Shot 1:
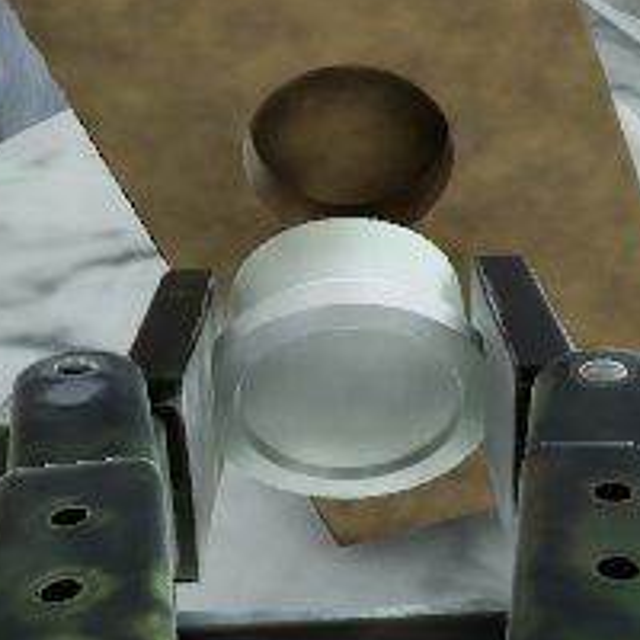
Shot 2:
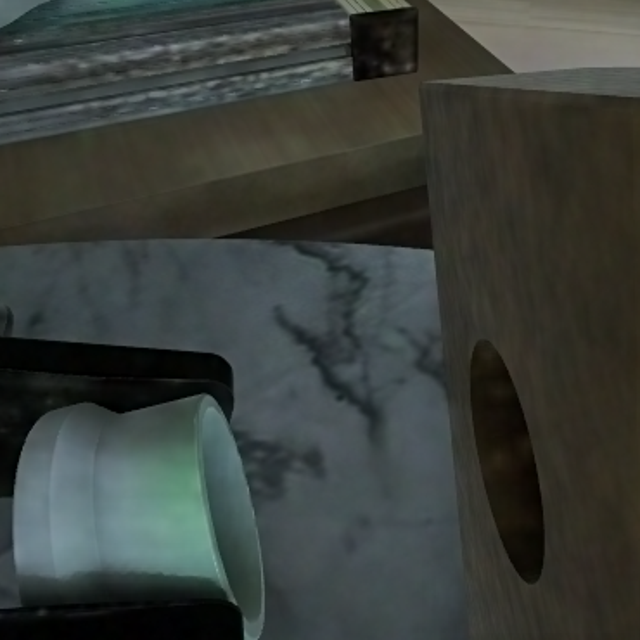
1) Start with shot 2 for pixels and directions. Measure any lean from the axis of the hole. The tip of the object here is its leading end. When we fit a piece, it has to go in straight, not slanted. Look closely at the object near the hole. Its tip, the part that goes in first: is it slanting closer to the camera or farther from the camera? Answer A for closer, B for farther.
A

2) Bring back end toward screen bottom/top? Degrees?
Toward screen top, 5°

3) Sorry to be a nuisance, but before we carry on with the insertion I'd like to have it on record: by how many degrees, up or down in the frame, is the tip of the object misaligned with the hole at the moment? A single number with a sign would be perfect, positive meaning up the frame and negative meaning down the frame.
+5°

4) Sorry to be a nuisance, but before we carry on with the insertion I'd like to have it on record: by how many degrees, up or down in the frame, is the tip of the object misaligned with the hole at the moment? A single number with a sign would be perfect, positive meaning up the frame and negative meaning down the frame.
+5°
